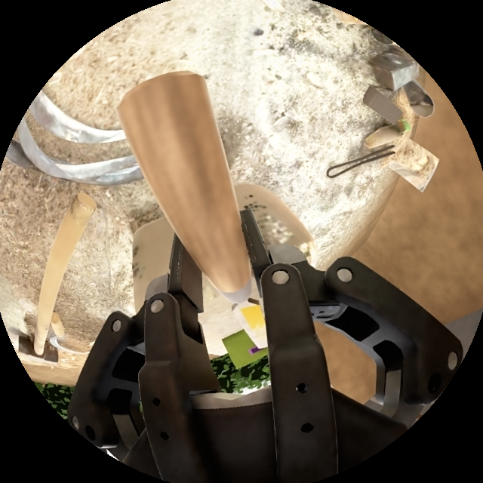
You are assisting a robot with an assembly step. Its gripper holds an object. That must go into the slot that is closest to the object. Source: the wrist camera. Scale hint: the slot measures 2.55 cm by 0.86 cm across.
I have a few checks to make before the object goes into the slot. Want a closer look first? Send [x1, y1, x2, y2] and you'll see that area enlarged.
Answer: [190, 310, 290, 410]
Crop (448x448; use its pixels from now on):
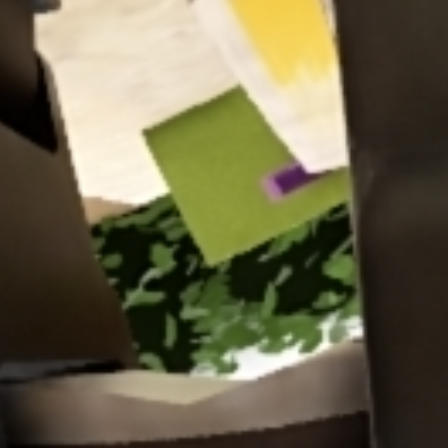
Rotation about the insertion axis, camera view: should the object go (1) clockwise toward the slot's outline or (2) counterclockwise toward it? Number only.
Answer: 2
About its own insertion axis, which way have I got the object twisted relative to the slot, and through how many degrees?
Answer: Clockwise, through 16 degrees.
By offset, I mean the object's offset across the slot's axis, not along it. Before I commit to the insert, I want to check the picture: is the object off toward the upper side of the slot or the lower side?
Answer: It's off toward the upper side in the picture.
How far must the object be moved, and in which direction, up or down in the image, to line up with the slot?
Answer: 3.7 mm down
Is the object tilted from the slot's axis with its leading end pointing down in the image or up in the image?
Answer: Down
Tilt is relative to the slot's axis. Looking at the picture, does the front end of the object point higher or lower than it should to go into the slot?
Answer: lower
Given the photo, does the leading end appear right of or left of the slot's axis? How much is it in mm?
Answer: 12.5 mm right
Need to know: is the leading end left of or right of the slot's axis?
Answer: Right
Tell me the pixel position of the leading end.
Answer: (336, 161)
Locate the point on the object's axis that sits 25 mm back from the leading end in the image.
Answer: (330, 148)
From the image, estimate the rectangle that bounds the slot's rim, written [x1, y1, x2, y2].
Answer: [265, 146, 339, 198]
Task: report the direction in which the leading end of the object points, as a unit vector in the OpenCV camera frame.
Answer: [0.21, 0.70, 0.68]
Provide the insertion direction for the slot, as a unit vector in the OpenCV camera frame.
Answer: [0.16, 0.57, 0.80]
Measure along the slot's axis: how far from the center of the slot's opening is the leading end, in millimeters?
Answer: Can't tell exactly when looking along the axis: about 0 to 27 mm. A side view would settle it.
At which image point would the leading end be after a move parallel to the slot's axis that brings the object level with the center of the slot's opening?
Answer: (336, 161)
